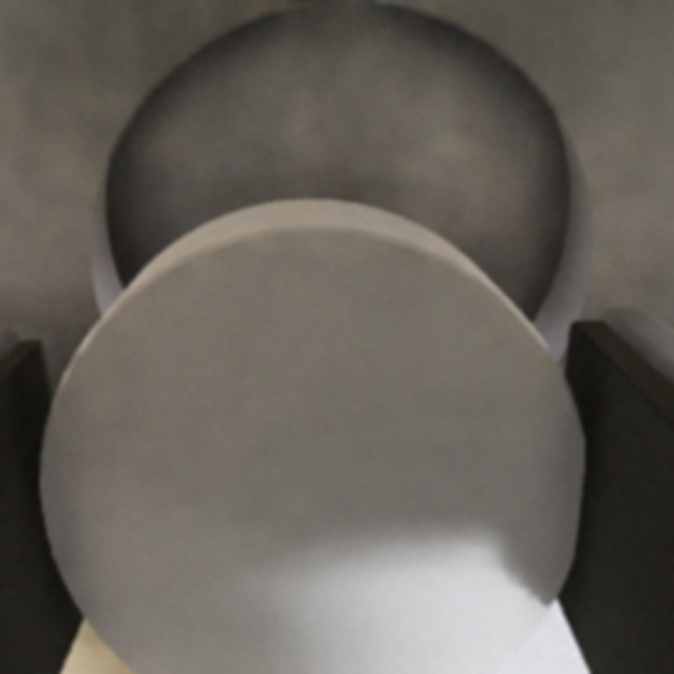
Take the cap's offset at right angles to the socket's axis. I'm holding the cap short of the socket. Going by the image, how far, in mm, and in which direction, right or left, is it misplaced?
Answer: 4.4 mm, left
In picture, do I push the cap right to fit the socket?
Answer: Yes
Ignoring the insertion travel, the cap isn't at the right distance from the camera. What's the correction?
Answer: Bring it closer to the camera.
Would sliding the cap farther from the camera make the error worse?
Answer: Yes
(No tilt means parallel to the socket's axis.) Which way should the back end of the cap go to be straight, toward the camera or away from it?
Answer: Away from the camera, by 17°.
